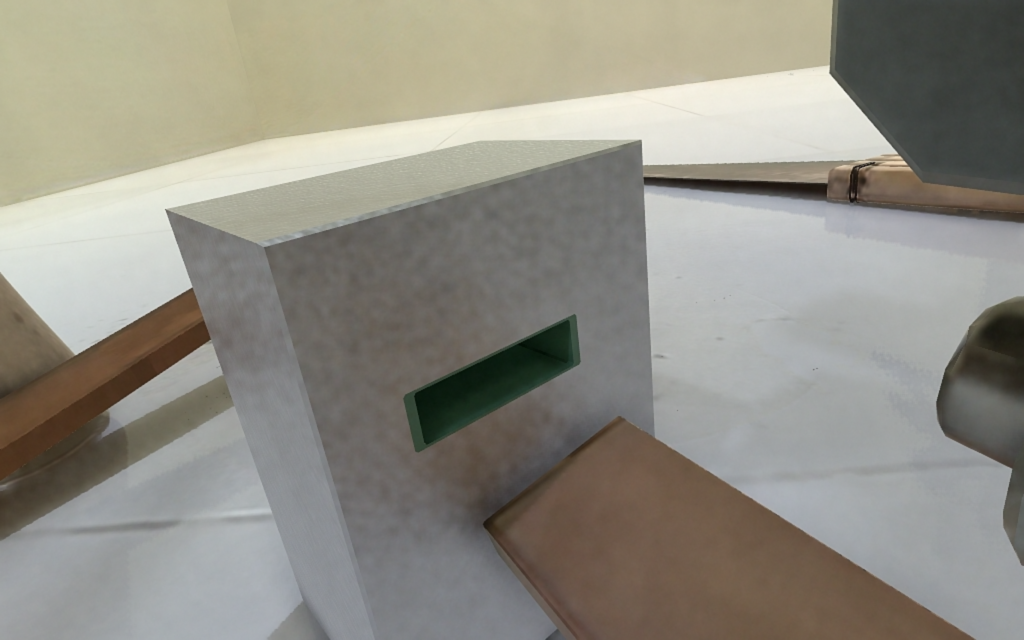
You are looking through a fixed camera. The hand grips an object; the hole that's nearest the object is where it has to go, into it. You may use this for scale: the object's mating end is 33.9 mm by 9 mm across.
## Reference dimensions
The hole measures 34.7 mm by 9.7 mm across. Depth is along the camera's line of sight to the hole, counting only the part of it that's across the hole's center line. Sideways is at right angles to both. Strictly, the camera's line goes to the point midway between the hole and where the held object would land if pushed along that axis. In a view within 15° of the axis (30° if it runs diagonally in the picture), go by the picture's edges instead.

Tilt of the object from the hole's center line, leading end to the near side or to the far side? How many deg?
Far side, 7°
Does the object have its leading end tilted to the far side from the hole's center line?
Yes
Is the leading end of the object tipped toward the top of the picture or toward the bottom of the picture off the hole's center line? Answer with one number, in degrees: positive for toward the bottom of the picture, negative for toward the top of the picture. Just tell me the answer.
-7
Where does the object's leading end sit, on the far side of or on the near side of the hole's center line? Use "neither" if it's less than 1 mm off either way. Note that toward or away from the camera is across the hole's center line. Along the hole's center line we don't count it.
Far side
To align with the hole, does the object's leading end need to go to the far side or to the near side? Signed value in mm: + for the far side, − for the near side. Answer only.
-21.6
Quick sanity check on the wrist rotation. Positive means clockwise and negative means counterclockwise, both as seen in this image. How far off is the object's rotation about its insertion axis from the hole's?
-14°
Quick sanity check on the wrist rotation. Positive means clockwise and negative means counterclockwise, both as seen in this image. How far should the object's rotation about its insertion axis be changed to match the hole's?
14°
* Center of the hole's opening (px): [502, 377]
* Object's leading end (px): [558, 479]
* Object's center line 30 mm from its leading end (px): [671, 578]
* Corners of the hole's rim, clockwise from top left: [413, 393], [569, 319], [573, 364], [424, 445]
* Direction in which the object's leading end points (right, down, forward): [-0.50, -0.27, 0.82]
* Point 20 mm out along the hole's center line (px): [585, 415]
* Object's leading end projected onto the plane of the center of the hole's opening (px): [543, 470]
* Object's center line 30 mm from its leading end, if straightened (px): [694, 560]
